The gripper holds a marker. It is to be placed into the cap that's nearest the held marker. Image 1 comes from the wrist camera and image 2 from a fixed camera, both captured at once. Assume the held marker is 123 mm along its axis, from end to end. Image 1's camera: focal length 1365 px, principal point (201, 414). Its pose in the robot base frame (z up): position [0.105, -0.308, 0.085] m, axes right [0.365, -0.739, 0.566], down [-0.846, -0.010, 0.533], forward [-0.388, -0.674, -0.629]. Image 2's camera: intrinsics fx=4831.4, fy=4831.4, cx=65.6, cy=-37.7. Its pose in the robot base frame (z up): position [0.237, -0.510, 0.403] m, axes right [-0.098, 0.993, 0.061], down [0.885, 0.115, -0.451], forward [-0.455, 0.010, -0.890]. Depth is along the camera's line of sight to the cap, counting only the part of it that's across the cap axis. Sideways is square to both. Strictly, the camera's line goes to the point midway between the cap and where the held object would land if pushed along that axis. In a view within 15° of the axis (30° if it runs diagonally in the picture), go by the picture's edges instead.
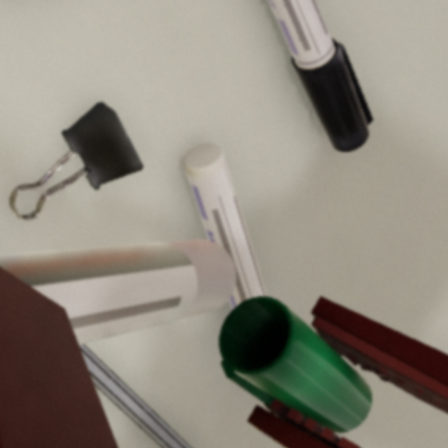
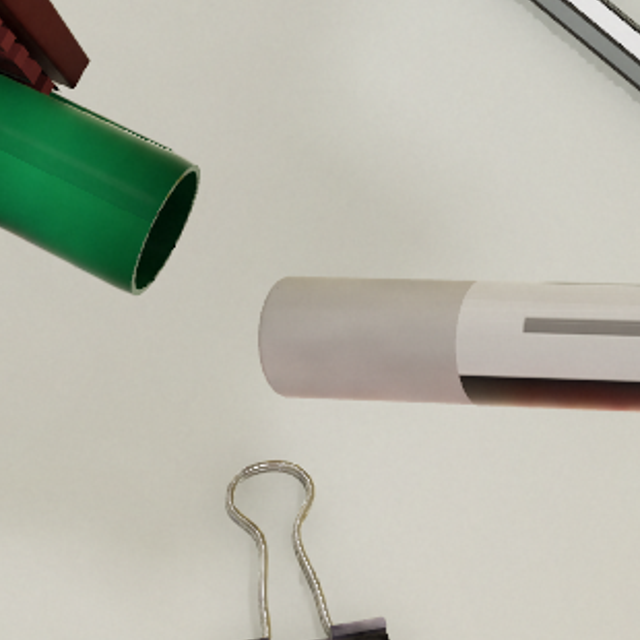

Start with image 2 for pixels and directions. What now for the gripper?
Tilt the marker's back end 21.6° toward the bottom of the picture and 18.1° to the far side, pivoting on its leading end. Shift the marker 5 mm toward the top of the picture and 5 mm to the near side. Then push it straight in.
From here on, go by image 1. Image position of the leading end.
(202, 276)
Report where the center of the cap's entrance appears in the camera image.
(255, 334)
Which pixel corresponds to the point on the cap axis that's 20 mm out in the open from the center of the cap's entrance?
(206, 296)
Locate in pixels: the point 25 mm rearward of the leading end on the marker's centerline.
(156, 283)
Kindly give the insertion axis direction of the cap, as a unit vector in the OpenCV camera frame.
[0.47, 0.29, 0.83]
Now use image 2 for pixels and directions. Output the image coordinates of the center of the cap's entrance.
(166, 230)
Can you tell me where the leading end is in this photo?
(282, 336)
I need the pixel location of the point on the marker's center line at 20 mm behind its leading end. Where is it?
(448, 341)
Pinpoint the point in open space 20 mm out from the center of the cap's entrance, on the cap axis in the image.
(328, 309)
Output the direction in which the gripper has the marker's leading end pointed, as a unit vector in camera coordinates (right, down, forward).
[-0.87, 0.01, 0.49]
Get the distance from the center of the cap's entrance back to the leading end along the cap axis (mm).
16
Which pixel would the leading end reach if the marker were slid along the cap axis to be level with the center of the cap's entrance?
(156, 274)
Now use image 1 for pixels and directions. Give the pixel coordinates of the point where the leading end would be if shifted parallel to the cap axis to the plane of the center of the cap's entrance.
(241, 306)
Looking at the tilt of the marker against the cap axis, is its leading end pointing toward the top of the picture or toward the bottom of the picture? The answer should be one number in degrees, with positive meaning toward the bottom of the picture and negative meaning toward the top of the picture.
-13.4
